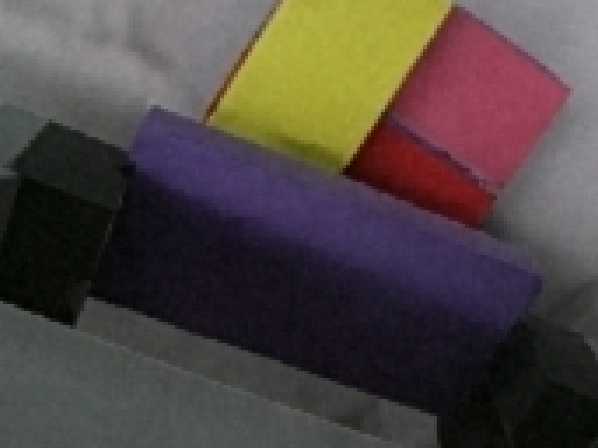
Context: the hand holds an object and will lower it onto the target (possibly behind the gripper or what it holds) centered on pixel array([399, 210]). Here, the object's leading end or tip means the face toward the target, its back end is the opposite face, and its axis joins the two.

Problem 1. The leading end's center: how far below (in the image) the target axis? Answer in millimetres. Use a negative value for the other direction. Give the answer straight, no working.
-4
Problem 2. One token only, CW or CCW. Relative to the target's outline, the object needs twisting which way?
CW
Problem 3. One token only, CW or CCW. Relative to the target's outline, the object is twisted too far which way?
CCW
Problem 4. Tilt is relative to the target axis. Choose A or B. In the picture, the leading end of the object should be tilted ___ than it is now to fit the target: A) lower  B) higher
A
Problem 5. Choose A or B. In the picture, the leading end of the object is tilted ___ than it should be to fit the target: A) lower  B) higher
B
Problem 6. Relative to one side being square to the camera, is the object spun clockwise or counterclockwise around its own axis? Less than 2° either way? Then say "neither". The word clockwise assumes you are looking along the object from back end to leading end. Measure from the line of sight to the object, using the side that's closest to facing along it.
Clockwise
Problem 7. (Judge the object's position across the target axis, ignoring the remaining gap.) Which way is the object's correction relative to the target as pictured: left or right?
Right
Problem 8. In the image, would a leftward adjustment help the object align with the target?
No
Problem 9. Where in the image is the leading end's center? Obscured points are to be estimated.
[312, 257]
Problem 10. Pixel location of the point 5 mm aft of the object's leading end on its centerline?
[314, 279]
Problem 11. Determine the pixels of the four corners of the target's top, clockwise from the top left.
[371, 112], [499, 197], [425, 301], [297, 224]
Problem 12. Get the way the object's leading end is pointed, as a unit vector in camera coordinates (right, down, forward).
[-0.04, -0.50, 0.86]
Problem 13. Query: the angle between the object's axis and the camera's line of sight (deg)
26.1°
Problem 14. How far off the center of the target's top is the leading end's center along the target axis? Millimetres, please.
36 mm
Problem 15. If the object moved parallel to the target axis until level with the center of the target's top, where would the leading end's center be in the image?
[304, 182]
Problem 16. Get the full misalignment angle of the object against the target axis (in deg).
8.1°
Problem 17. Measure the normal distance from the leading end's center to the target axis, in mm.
15 mm
